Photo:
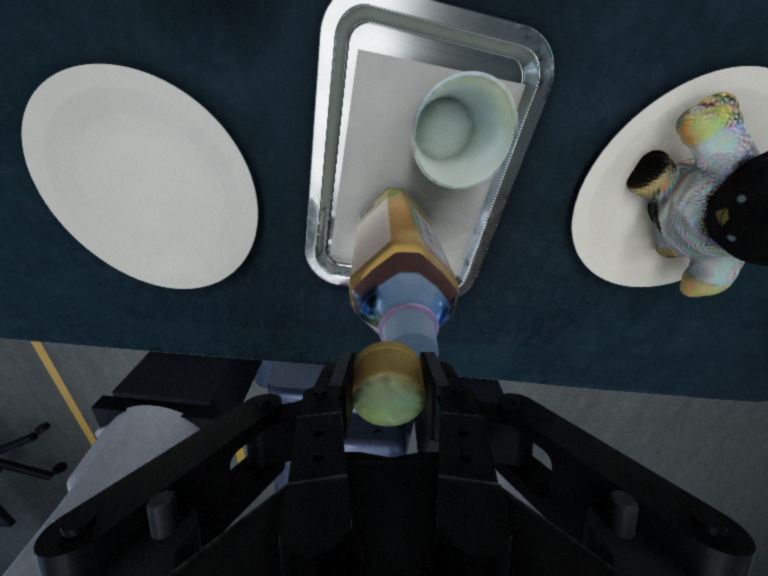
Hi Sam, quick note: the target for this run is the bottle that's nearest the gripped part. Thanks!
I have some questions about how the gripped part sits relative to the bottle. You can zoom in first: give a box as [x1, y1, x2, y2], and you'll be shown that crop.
[260, 260, 450, 450]
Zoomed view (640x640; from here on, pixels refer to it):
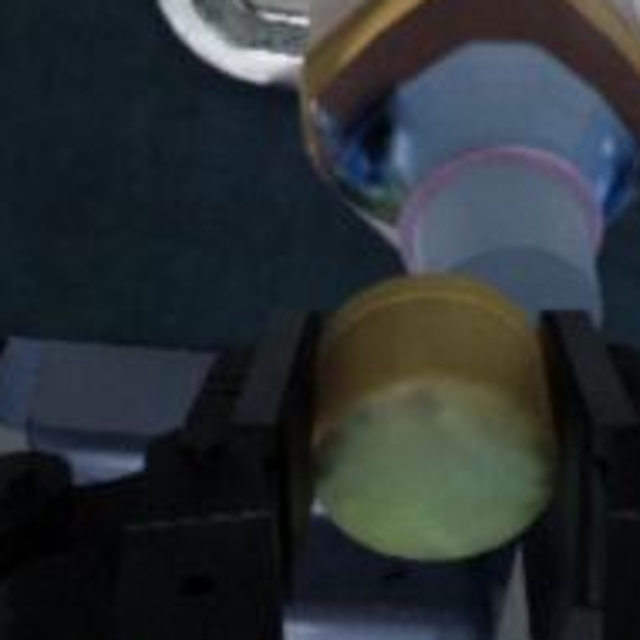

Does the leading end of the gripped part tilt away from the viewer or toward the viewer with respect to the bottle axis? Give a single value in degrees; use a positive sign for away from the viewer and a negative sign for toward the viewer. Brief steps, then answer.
If it were straight, the gripped part would be seen about 44° from end-on
It's seen about 40° from end-on
Its tail end leans 44 - 40 = 4° toward the viewer, so its leading end points away from the viewer
Answer: 4

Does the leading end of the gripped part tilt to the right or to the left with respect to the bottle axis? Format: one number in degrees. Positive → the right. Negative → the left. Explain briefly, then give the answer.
Leading end at (429, 364)
20 mm back along its center line: (432, 470)
If it were straight, that would be at (432, 478)
The difference has a component of 1.0 px to the right
At about 7.91 px/mm, that's 1.0 / 7.91 = 0.1 mm
Its tail end leans asin(0.1 / 20) = 0° that way
Answer: 0
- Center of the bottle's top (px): (511, 317)
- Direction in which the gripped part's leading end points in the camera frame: [-0.01, -0.44, 0.90]
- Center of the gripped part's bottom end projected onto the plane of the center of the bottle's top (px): (428, 321)
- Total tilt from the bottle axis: 4 degrees
